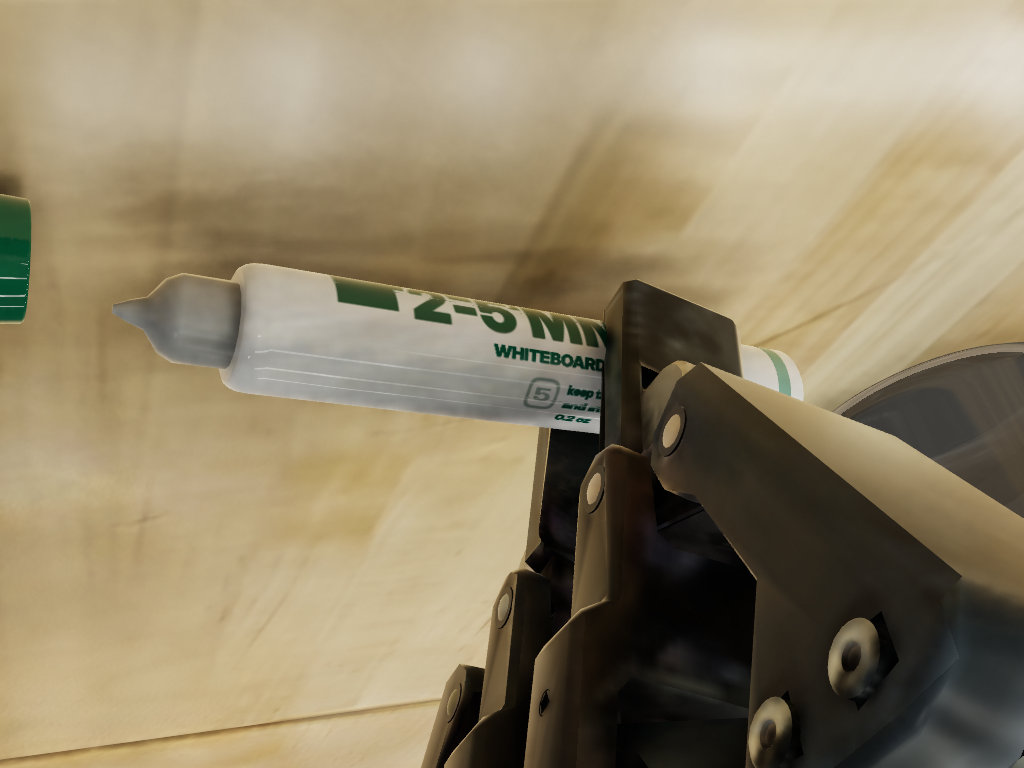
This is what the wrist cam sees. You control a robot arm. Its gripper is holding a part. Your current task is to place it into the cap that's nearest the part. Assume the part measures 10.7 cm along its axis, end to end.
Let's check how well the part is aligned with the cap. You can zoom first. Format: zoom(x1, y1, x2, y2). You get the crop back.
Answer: zoom(0, 50, 480, 530)
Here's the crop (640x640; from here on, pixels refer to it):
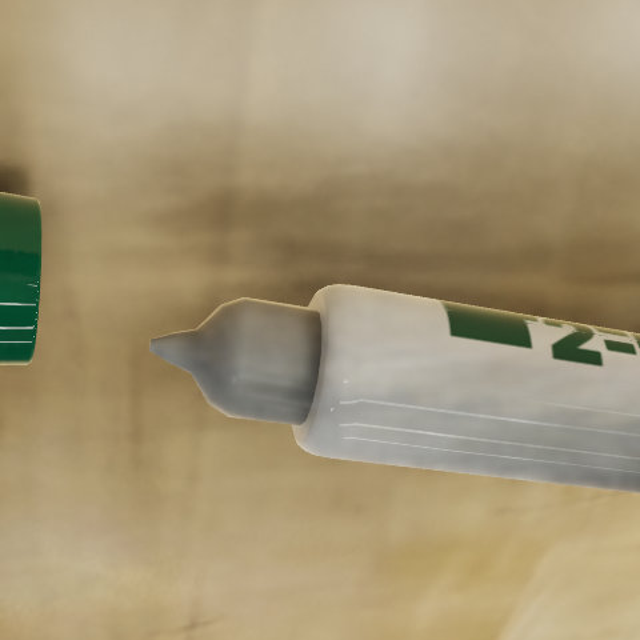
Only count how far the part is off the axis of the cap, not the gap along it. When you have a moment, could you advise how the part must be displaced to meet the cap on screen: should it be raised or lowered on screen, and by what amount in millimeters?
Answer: Raised, 5.0 mm
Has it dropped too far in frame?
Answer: Yes
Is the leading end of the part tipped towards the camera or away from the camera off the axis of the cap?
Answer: away
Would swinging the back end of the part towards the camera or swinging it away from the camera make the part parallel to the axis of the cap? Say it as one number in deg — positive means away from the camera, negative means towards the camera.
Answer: 3
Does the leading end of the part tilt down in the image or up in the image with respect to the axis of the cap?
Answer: up
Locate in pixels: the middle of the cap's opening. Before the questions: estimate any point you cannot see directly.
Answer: (34, 282)
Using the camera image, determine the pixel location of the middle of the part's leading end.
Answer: (149, 344)
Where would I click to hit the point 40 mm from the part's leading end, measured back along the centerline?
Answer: (540, 399)
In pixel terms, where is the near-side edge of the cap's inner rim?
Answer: (40, 281)
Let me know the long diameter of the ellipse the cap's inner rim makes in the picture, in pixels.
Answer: 151 px
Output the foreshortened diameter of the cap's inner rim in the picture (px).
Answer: 11 px
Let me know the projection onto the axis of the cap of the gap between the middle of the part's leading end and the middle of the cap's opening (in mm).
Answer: 10.4 mm
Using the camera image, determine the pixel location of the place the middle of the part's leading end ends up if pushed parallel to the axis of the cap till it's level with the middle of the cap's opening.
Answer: (30, 336)
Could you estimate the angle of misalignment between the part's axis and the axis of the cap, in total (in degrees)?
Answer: 5°
